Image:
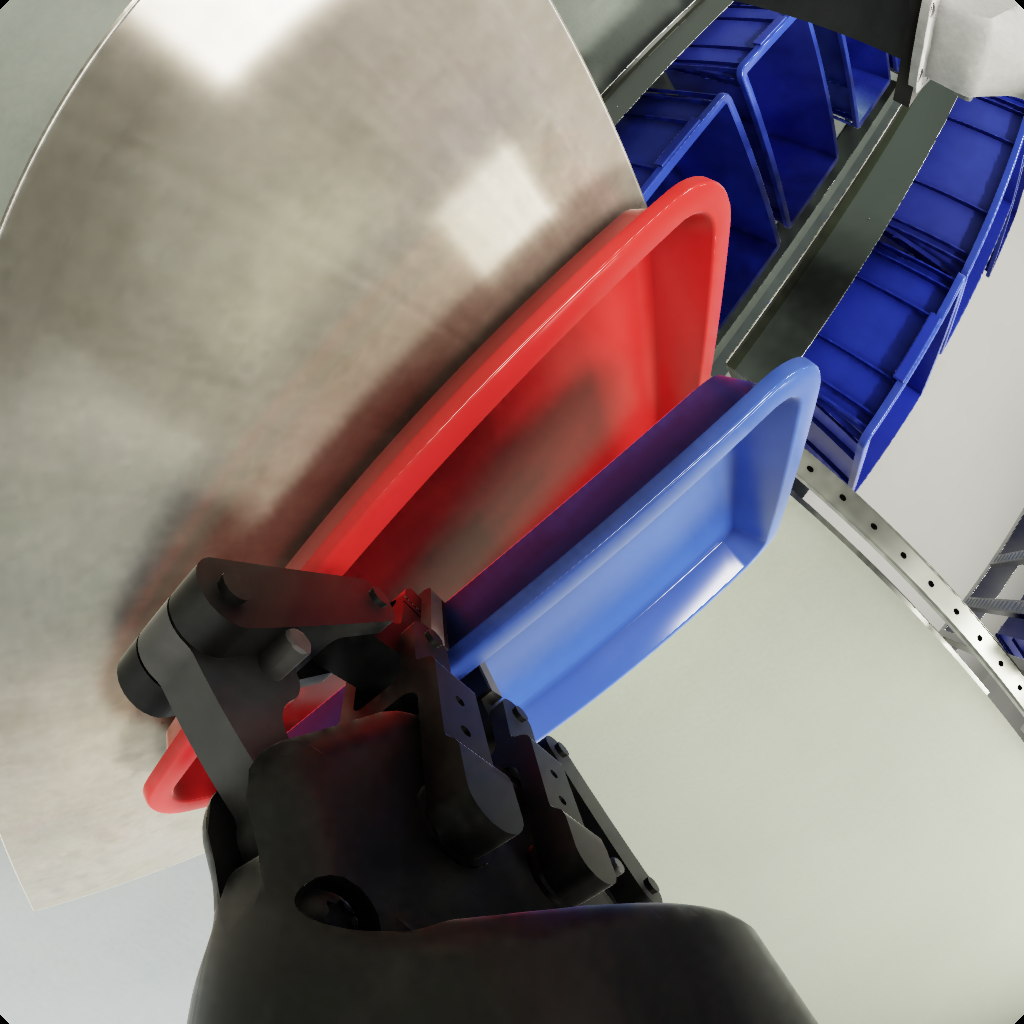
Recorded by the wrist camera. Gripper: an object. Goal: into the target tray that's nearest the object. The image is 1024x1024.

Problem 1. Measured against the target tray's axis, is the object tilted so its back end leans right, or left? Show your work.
Leading end at (544, 631)
20 mm back along its center line: (567, 662)
If it were straight, that would be at (571, 659)
The difference has a component of 5.1 px left
At about 1.97 px/mm, that's 5.1 / 1.97 = 2.6 mm
Its back end leans asin(2.6 / 20) = 7° that way, so its leading end points right
Answer: Left
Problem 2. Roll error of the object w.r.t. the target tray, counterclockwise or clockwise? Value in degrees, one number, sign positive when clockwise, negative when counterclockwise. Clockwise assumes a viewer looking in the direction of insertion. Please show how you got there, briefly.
Across its leading end, its midline runs from (374, 761) to (730, 468)
Matched to the target tray, that would run from (376, 761) to (731, 466)
So it's rolled about 1° clockwise
Answer: 1
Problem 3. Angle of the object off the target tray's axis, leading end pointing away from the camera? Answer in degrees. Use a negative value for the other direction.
7
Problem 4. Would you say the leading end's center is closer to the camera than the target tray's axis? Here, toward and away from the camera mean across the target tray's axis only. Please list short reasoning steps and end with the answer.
Leading end at (544, 631), target tray at (499, 589)
Gap along the axis ≈ 30.6 mm
Pushed straight in, it lands at (505, 591)
Its miss has a component of 5.8 px farther from the camera
Scale that way ≈ 0.53 px/mm
Offset = 5.8 / 0.53 = 10.9 mm
Answer: No
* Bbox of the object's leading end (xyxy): [229, 341, 735, 775]
